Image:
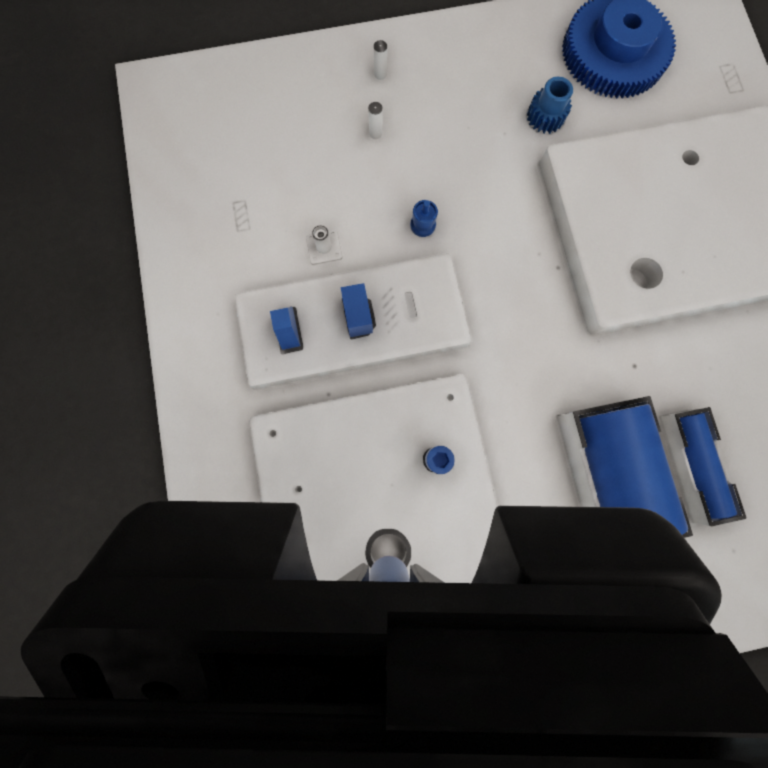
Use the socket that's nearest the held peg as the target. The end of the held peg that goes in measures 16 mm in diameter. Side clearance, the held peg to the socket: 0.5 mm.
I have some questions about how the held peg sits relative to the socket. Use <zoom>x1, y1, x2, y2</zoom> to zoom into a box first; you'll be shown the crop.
<zoom>340, 520, 450, 630</zoom>
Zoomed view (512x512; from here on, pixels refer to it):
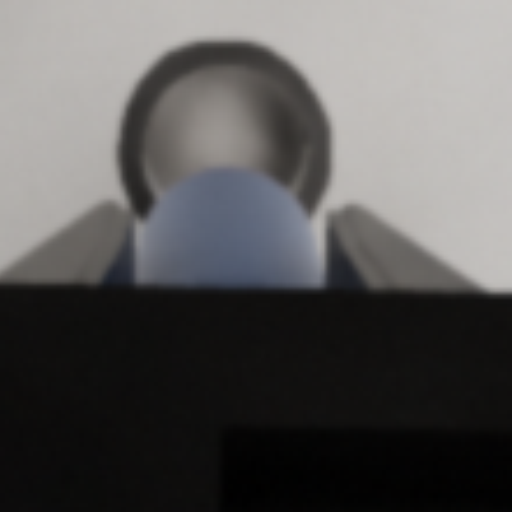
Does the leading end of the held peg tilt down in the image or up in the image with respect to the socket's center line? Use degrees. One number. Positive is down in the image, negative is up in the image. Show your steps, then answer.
Leading end at [227, 261]
10 mm back along its center line: [228, 290]
If it were straight, that would be at [229, 293]
The difference has a component of 2.5 px up in the image
At about 12.85 px/mm, that's 2.5 / 12.85 = 0.2 mm
Its back end leans asin(0.2 / 10) = 1° that way, so its leading end points down in the image
Answer: 1
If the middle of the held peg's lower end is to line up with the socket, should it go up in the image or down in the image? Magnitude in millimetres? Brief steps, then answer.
Leading end at [227, 261], socket at [225, 151]
Gap along the axis ≈ 30.5 mm
Pushed straight in, it lands at [222, 183]
Its miss has a component of 31.6 px down in the image
Scale that way ≈ 10.3 px/mm
Offset = 31.6 / 10.3 = 3.1 mm
Answer: up, 3.1 mm
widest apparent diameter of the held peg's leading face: 194 px
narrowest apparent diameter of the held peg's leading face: 182 px
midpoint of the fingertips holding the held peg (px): [219, 252]
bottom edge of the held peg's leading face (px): [227, 360]
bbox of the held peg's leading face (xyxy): [136, 165, 319, 359]
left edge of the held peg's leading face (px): [135, 261]
